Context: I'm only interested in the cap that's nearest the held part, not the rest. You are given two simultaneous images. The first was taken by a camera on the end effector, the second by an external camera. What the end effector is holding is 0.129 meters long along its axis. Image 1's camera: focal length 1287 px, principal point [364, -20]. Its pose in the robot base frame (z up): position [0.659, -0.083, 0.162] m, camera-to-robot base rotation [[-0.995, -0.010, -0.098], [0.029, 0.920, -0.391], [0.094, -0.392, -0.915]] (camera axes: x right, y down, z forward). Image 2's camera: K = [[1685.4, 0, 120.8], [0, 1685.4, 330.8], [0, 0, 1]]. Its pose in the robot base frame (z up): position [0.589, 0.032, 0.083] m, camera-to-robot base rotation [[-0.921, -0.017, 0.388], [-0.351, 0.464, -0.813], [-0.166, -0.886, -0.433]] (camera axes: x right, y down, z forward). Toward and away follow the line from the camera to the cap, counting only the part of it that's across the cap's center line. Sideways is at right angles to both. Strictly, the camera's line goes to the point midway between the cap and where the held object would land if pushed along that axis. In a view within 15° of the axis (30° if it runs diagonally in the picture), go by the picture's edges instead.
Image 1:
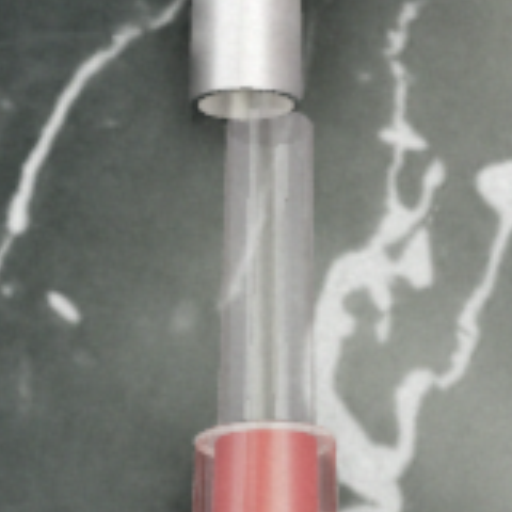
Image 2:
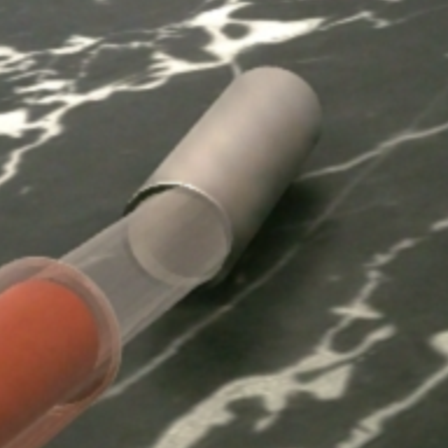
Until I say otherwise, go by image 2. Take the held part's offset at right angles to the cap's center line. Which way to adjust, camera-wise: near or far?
Far.
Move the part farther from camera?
Yes
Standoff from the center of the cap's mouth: 0.35 cm
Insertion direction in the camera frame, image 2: [0.35, -0.47, 0.81]
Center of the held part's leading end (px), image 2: [187, 232]
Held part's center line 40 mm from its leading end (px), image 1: [265, 471]
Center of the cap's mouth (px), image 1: [246, 105]
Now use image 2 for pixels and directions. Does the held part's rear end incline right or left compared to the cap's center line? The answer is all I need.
Left
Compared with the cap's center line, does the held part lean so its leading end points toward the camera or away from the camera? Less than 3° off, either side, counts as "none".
Away
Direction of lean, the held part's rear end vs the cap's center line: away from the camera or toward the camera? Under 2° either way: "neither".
Toward
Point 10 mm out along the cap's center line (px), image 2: [147, 278]
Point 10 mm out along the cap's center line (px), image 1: [245, 184]
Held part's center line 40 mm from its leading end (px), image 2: [30, 347]
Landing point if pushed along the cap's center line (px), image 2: [197, 219]
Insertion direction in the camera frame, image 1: [-0.03, -0.92, 0.39]
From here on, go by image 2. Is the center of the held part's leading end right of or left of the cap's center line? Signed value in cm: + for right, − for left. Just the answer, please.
0.05
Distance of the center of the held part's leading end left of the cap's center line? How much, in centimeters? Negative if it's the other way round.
-0.05
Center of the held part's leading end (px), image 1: [269, 127]
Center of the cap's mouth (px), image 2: [177, 239]
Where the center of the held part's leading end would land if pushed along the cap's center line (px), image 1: [269, 99]
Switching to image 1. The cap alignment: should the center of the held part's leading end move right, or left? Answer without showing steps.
Left
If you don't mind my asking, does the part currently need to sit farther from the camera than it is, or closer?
farther
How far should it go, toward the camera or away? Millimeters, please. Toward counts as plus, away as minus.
-2.4 mm
